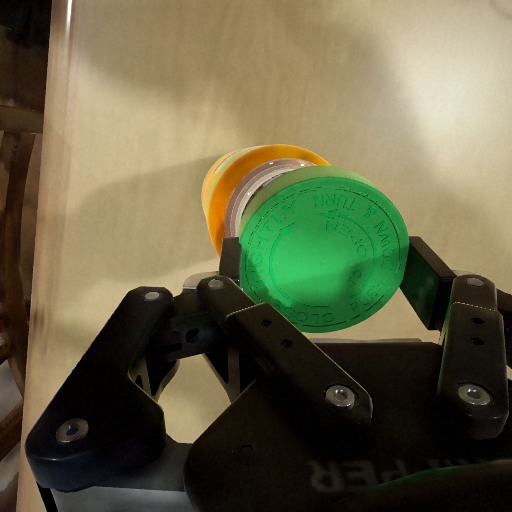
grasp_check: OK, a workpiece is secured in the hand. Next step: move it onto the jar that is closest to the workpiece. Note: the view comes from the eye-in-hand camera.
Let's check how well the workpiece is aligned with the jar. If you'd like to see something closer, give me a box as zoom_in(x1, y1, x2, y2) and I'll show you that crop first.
zoom_in(170, 80, 420, 330)
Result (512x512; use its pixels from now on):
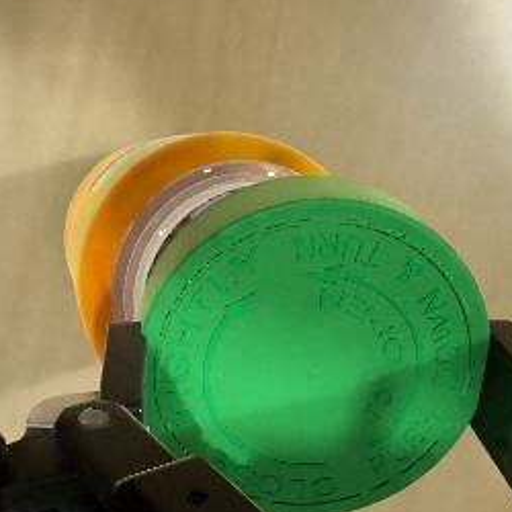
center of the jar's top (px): (263, 310)
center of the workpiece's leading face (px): (298, 336)
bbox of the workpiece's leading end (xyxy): [137, 175, 460, 473]
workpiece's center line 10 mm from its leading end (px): (306, 356)
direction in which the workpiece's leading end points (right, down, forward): [-0.02, -0.42, 0.91]
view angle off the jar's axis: 18.5°
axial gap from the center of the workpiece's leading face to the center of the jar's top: 30.1 mm
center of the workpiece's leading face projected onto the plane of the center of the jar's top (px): (263, 310)
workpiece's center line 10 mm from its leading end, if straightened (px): (313, 347)

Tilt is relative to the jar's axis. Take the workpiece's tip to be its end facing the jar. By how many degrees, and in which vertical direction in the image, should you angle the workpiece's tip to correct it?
10.5° down

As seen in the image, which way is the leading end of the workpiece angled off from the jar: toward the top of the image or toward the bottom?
top

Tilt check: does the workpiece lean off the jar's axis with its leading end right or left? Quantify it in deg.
7.4° right

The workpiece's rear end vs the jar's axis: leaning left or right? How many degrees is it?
7.4° left
